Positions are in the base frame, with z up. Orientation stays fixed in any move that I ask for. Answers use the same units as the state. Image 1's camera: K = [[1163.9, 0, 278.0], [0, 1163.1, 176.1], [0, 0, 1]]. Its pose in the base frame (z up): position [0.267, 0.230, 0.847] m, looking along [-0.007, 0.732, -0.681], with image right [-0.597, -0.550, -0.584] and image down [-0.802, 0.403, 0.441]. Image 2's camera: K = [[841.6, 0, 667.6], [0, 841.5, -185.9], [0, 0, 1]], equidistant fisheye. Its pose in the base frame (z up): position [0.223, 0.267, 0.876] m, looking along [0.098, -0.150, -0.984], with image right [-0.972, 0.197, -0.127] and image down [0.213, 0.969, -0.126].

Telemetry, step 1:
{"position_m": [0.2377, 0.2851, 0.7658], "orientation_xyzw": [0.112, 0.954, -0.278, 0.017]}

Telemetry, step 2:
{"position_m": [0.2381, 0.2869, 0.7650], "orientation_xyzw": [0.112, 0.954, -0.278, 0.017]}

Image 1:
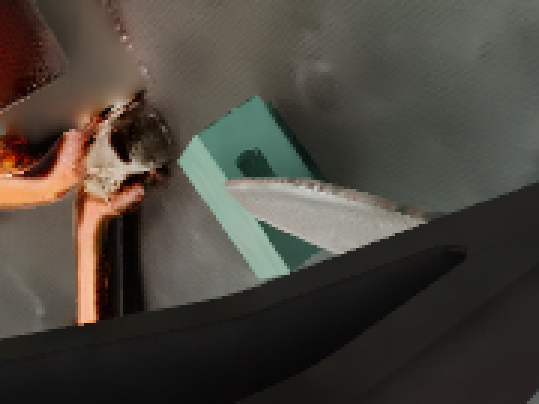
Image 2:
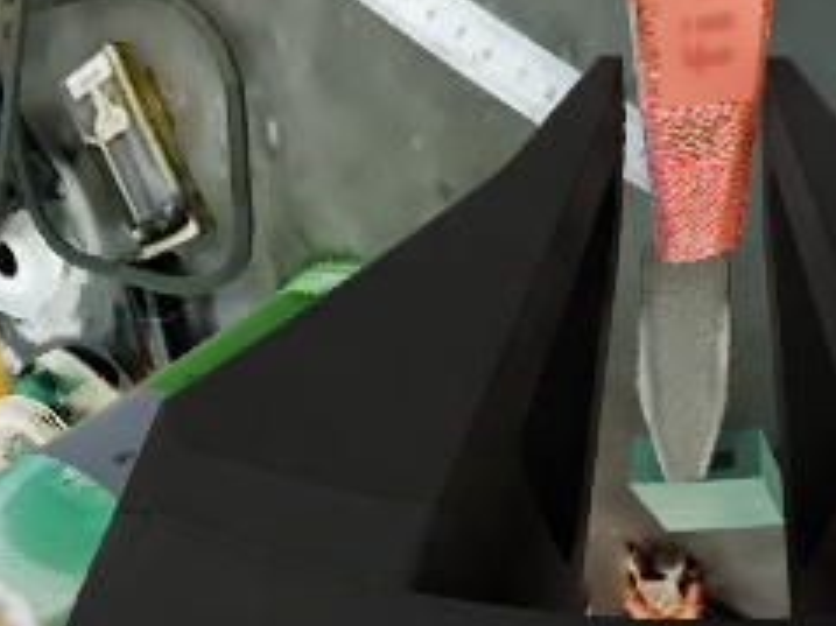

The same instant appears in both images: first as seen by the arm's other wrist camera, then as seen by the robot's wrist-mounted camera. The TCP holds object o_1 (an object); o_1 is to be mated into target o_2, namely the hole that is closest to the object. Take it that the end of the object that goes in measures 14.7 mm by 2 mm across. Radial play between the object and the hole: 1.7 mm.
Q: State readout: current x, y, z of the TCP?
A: [0.2381, 0.2869, 0.7650]

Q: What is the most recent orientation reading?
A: [0.112, 0.954, -0.278, 0.017]
